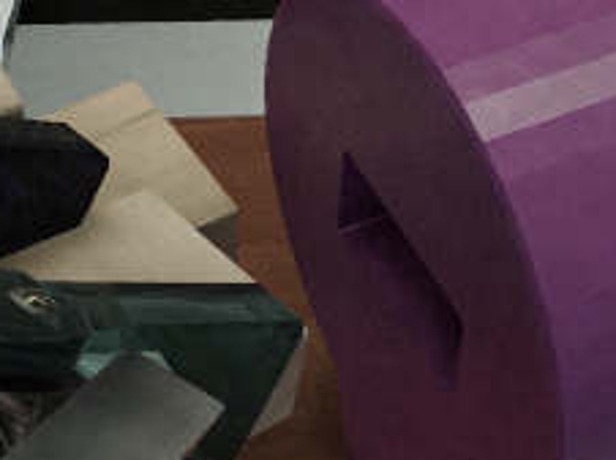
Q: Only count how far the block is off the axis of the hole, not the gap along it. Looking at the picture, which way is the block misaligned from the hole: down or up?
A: Up

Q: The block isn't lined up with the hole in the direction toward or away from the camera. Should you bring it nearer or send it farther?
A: Farther

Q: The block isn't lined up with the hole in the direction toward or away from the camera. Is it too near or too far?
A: Too near

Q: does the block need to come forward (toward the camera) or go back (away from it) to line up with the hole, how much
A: back, 6.7 mm

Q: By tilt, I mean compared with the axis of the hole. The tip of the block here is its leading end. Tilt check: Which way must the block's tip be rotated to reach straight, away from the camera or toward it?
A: The tip must be rotated 16.8° toward the camera.

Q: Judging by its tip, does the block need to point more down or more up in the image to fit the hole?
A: down

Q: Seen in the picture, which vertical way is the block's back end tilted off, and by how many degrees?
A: Down, 5.6°

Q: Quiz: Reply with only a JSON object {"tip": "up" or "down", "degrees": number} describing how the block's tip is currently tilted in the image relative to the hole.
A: {"tip": "up", "degrees": 5.6}

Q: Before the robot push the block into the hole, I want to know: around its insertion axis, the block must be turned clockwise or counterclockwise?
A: Clockwise
